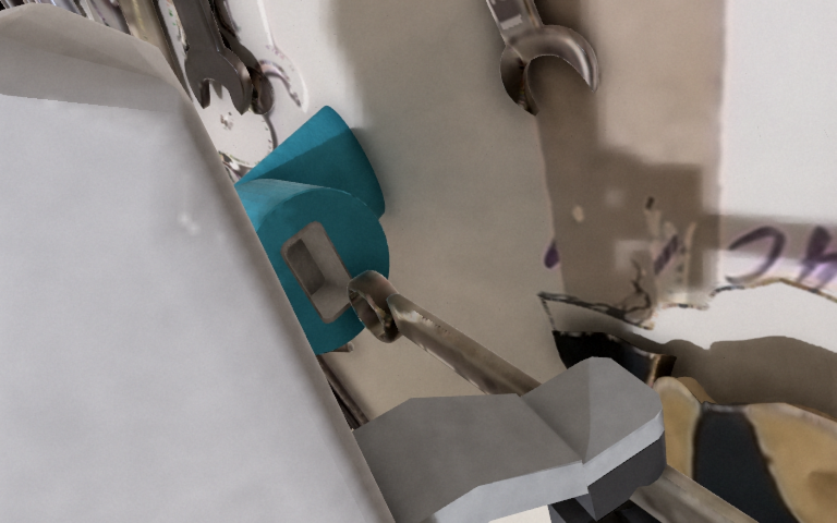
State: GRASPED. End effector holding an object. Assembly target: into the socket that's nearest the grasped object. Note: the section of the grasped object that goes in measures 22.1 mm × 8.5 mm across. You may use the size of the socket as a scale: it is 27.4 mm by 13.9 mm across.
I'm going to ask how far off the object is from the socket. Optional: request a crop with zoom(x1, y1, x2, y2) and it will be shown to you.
zoom(220, 90, 620, 490)
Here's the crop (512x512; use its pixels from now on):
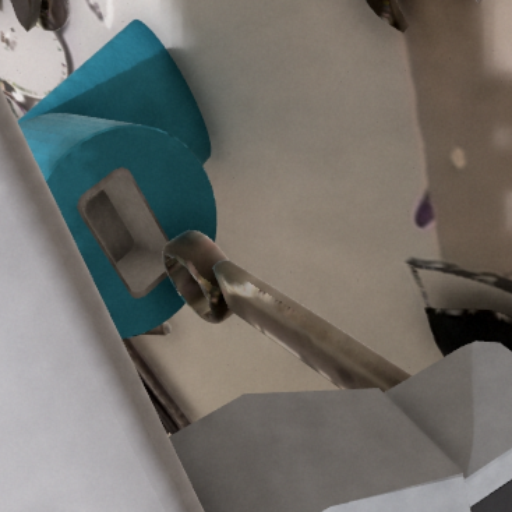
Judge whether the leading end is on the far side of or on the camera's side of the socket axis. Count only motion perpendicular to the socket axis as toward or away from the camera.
far side
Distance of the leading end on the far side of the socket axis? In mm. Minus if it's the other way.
+13.8
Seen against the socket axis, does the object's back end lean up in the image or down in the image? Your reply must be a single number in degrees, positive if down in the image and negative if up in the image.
+7
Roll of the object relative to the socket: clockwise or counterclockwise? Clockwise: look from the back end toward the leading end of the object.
clockwise
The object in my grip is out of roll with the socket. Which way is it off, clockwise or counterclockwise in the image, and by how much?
Clockwise, by 4°.
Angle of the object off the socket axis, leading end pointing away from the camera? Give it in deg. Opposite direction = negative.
0
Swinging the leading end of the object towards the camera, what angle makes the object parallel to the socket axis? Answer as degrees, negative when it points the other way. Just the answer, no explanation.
0
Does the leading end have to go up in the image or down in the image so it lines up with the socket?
up
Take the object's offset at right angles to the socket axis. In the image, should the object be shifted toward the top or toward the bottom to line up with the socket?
Toward the top
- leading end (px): [178, 262]
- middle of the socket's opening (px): [130, 234]
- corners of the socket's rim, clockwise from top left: [78, 205], [125, 169], [177, 260], [135, 297]
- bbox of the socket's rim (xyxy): [78, 169, 177, 297]
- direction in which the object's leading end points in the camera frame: [-0.58, -0.28, 0.77]
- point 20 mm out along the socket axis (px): [178, 251]
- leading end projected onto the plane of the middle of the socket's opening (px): [172, 260]
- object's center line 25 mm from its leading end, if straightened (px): [242, 286]
